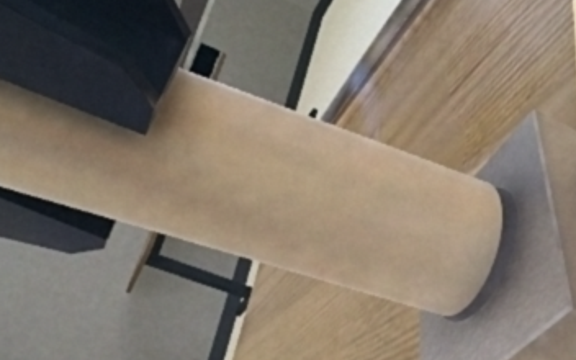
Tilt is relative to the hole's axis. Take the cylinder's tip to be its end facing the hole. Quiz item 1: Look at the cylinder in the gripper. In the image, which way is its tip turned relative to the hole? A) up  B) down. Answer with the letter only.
A

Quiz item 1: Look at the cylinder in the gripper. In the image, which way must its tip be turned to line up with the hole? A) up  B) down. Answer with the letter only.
B

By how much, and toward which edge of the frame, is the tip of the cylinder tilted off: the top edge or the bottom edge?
4° toward the top edge
